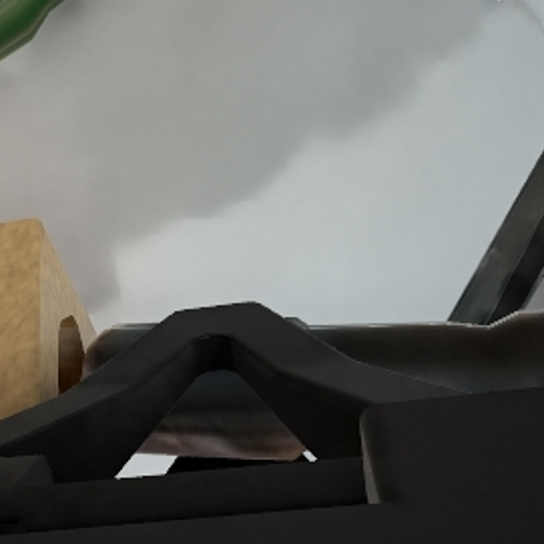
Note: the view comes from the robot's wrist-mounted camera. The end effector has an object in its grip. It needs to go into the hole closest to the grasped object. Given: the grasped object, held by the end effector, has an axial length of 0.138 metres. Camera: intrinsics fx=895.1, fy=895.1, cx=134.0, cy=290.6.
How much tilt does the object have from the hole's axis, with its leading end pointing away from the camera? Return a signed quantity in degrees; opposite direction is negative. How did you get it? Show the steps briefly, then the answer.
If it were straight, the object would be seen about 79° from end-on
It's seen about 67° from end-on
Its tail end leans 79 - 67 = 12° towards the camera, so its leading end points away from the camera
=> 12
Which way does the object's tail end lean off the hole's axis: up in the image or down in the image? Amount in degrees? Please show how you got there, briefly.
Leading end at [94, 386]
50 mm back along its center line: [406, 384]
If it were straight, that would be at [400, 347]
The difference has a component of 36.6 px down in the image
At about 6.54 px/mm, that's 36.6 / 6.54 = 5.6 mm
Its tail end leans asin(5.6 / 50) = 6° that way, so its leading end points up in the image
=> Down, 6°
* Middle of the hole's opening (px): [76, 390]
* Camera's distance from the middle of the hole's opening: 14.7 cm
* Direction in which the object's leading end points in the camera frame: [-0.94, 0.04, 0.34]
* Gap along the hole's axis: 2.3 mm
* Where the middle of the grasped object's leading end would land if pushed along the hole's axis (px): [81, 388]
